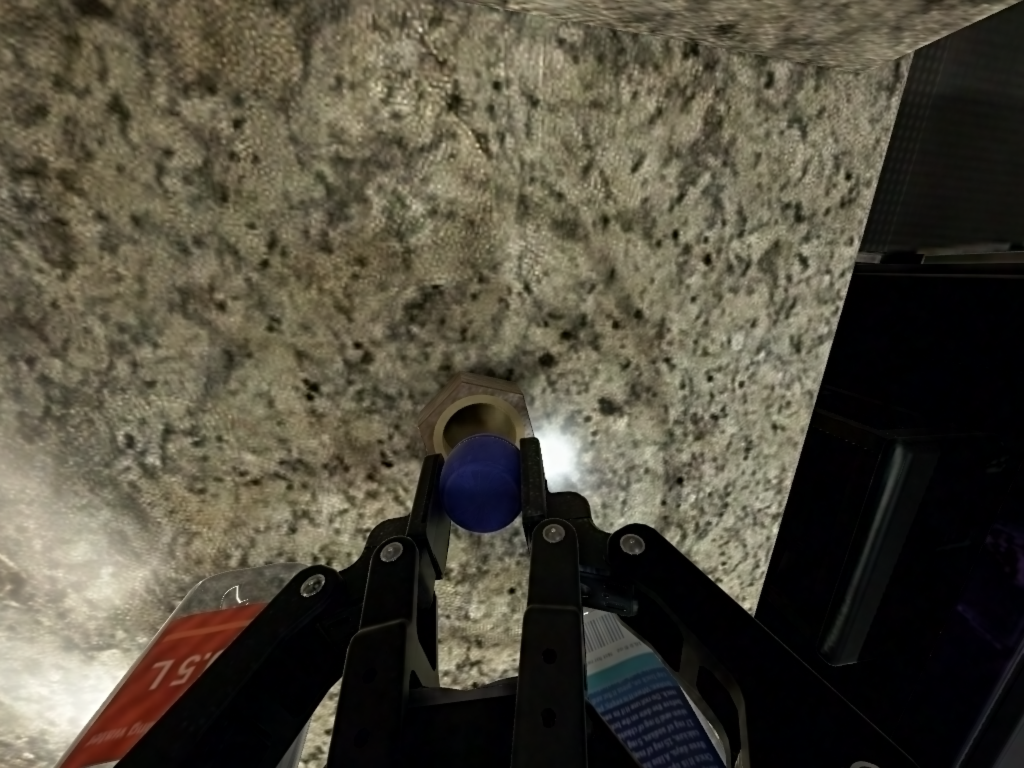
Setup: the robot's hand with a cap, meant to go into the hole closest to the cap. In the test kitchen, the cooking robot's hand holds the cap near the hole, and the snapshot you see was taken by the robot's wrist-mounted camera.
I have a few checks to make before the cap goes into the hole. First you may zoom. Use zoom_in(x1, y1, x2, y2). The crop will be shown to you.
zoom_in(380, 370, 530, 520)
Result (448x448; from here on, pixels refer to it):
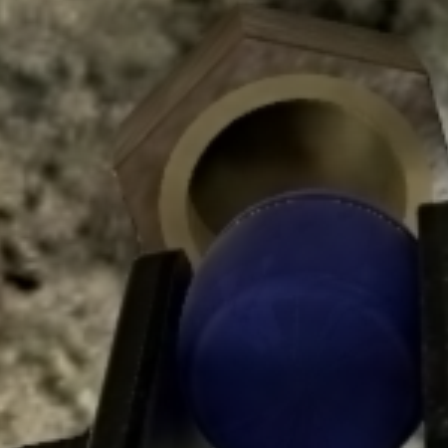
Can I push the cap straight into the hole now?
Not yet. Tilt the cap's rear end 10° right and 4° to the far side, pivoting on its leading end. Shift the cap 1.7 mm to the near side. Then slide it straight in.
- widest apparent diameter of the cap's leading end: 234 px
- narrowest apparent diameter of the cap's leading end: 211 px
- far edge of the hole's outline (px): (320, 299)
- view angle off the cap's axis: 28°
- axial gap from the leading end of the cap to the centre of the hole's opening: 24.0 mm
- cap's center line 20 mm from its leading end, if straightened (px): (339, 383)
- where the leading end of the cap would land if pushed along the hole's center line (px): (300, 213)
